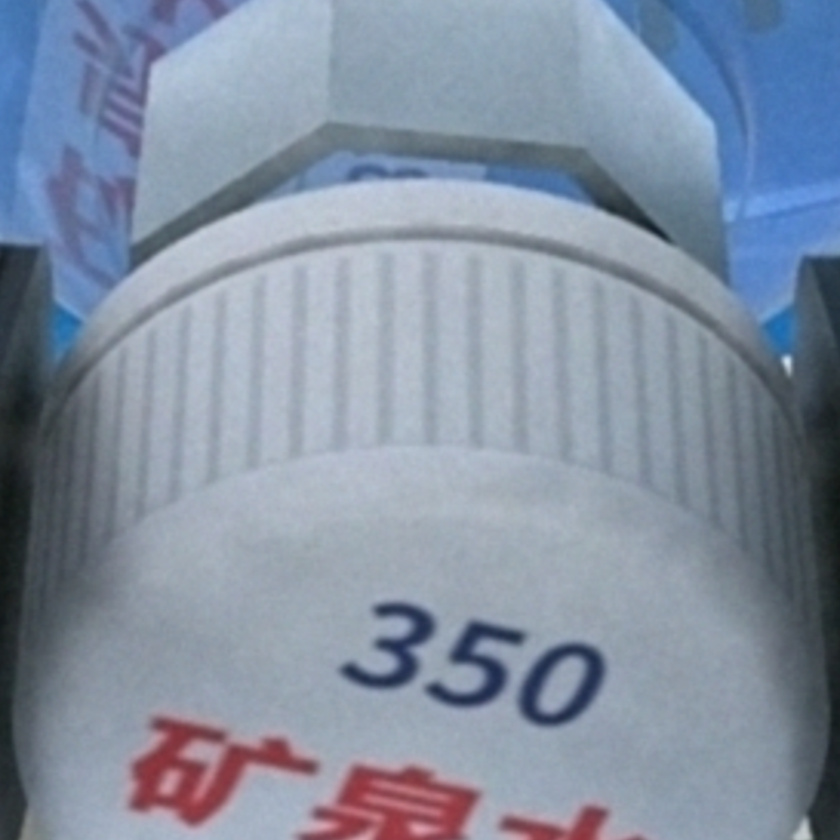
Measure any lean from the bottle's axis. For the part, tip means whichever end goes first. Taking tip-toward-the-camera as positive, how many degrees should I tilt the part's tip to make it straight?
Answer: -4 degrees
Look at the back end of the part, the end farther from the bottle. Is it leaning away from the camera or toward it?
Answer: Away
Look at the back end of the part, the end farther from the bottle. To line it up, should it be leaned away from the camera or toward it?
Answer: Toward it
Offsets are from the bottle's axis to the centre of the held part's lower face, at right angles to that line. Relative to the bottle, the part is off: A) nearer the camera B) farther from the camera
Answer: B
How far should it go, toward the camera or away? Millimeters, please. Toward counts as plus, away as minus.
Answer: +3 mm
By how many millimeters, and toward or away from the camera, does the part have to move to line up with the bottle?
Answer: 3 mm toward the camera.
